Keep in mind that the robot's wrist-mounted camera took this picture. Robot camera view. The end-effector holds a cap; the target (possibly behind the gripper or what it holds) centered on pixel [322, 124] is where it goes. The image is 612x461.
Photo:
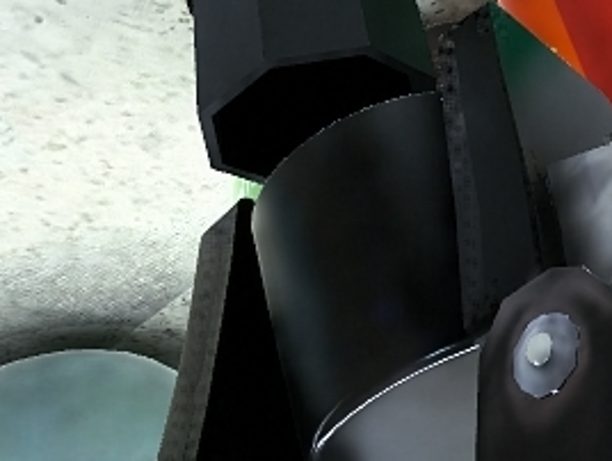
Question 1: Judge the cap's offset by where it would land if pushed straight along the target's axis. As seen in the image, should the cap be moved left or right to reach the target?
Left
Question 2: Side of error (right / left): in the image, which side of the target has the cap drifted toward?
Right
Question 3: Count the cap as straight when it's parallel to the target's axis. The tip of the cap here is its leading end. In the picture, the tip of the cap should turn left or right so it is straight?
right
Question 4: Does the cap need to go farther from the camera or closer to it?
Closer to the camera, by 3 mm.
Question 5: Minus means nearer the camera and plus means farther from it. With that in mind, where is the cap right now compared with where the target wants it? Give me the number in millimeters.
+3 mm
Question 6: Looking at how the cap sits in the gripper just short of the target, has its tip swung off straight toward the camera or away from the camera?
Its tip has swung 1.7° away from the camera.
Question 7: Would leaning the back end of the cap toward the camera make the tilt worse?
Yes
